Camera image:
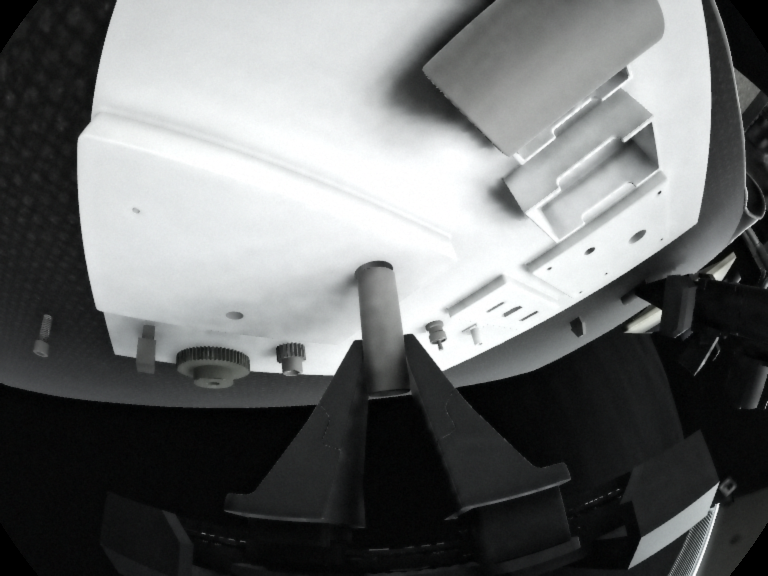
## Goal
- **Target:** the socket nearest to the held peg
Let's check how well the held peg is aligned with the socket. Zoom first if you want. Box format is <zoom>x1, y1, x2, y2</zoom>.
<zoom>310, 250, 490, 430</zoom>
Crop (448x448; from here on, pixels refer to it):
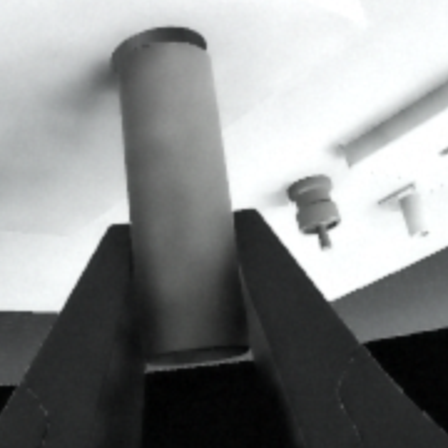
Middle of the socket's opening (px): [158, 55]
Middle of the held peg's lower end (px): [164, 64]
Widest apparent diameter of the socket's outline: 96 px
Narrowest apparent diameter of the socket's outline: 51 px
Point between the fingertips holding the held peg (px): [192, 226]
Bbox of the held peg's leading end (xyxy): [117, 39, 211, 85]
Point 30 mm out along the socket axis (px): [194, 216]
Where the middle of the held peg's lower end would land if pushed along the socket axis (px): [161, 49]

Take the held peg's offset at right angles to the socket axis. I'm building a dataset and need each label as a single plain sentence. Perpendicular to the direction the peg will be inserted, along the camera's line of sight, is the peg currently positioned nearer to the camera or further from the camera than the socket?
It is positioned nearer to the camera.

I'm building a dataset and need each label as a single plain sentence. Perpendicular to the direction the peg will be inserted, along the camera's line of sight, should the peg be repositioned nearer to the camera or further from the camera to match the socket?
It should be repositioned further from the camera.

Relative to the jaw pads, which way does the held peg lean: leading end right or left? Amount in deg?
0 degrees

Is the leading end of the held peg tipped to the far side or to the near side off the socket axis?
Near side
